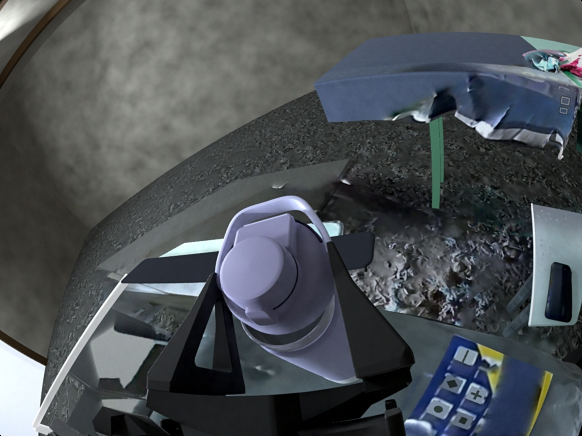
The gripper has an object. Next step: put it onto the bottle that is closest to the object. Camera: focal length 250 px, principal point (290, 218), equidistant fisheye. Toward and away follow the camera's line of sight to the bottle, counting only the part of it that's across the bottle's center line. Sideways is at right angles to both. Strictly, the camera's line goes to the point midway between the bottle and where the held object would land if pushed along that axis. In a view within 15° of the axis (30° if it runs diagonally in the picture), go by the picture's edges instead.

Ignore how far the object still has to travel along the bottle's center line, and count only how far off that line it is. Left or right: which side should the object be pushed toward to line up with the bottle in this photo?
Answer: left
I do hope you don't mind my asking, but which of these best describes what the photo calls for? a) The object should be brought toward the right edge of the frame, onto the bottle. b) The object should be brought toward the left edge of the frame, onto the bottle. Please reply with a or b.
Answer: b
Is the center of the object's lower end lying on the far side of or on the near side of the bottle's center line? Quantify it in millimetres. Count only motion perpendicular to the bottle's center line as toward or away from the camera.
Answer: far side, 5.7 mm
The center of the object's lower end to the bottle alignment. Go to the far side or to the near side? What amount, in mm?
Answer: near side, 5.7 mm
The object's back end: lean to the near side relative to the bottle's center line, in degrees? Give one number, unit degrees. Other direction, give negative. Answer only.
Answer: 5
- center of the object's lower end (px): (283, 281)
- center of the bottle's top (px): (281, 299)
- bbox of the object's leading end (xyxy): [236, 235, 336, 334]
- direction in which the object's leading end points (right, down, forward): [0.35, 0.59, 0.73]
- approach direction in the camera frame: [0.38, 0.65, 0.66]
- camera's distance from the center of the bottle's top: 16.3 cm
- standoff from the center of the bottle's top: 6.0 mm
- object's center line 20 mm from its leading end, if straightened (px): (269, 265)
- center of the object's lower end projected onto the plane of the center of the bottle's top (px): (286, 285)
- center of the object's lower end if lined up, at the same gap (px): (277, 296)
